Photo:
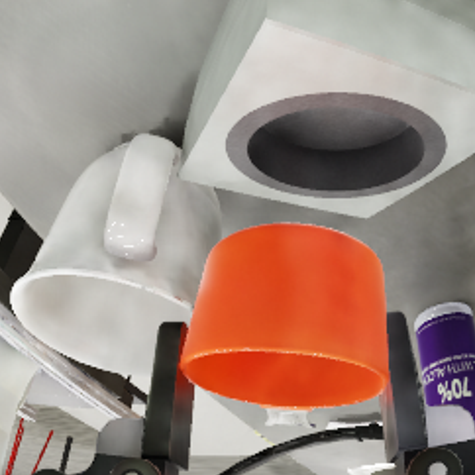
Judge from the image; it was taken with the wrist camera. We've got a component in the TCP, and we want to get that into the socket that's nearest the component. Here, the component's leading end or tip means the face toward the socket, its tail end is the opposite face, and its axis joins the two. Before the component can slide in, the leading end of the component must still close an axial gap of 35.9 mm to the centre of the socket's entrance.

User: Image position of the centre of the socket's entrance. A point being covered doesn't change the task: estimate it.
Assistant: (336, 156)
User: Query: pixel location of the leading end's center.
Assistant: (294, 268)
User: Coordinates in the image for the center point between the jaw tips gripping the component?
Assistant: (283, 324)
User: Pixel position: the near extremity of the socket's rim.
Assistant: (340, 107)
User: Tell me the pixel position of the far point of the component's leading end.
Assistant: (295, 304)
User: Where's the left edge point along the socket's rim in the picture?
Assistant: (247, 154)
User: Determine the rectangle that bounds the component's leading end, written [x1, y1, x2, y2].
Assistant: [210, 219, 380, 304]
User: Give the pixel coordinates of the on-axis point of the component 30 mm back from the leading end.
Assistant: (285, 366)
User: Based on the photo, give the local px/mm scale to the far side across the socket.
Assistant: 1.5
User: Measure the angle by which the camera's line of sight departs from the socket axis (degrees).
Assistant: 63°
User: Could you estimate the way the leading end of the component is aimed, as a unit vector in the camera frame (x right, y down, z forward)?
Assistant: [0.14, -0.69, 0.71]
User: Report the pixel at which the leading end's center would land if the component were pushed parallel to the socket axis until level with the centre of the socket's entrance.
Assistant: (300, 158)
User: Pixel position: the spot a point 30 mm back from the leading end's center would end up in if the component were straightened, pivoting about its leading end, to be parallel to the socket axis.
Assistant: (287, 371)
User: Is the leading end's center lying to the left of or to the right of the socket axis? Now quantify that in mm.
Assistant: left, 11 mm
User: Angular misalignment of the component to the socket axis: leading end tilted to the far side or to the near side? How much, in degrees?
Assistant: far side, 16°
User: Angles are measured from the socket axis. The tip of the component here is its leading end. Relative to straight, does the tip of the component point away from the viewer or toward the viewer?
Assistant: away
